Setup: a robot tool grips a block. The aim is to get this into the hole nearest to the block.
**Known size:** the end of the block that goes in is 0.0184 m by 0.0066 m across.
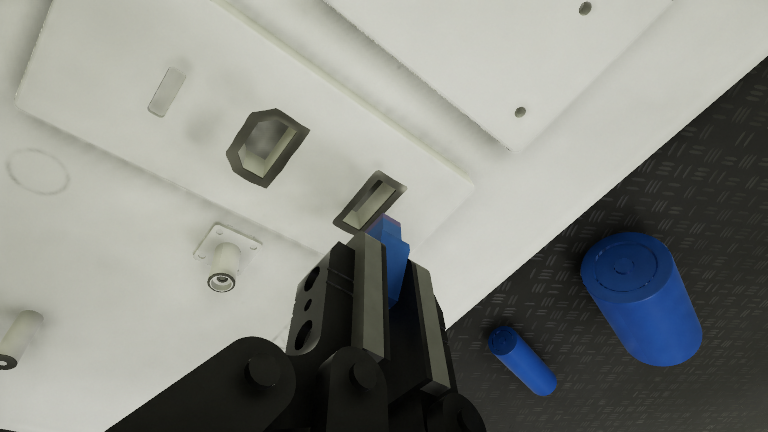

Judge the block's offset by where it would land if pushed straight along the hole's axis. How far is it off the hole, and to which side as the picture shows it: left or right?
1 mm to the left
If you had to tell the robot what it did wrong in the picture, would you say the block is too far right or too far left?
I'd say it's too far left.
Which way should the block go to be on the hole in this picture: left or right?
right
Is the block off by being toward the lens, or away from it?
Away from the lens, 2 mm.
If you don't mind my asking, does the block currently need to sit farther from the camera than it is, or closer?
closer
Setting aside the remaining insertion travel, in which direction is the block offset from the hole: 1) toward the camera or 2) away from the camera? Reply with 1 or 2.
2
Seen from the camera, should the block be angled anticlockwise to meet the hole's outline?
No
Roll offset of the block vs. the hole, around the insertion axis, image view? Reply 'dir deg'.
ccw 2.2
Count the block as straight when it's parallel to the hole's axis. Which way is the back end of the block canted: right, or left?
It's canted left.
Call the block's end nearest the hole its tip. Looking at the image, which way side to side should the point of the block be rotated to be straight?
Left
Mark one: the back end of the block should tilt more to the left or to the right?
right
